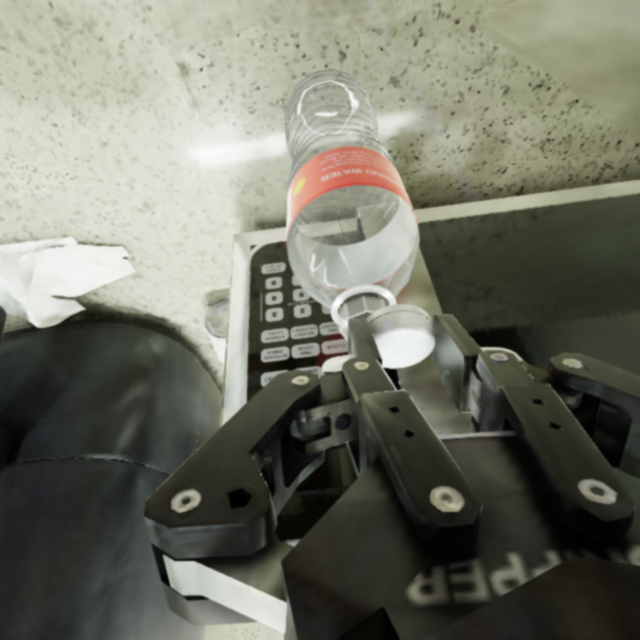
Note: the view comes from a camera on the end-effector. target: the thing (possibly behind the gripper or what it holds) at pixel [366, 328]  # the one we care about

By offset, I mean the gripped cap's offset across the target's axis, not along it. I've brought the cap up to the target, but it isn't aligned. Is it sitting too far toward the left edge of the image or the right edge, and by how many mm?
The right edge, 11.7 mm

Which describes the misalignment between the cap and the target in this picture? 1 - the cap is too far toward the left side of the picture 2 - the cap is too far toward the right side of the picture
2

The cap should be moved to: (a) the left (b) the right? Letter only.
a

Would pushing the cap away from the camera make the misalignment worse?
No

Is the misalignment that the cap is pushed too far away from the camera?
No
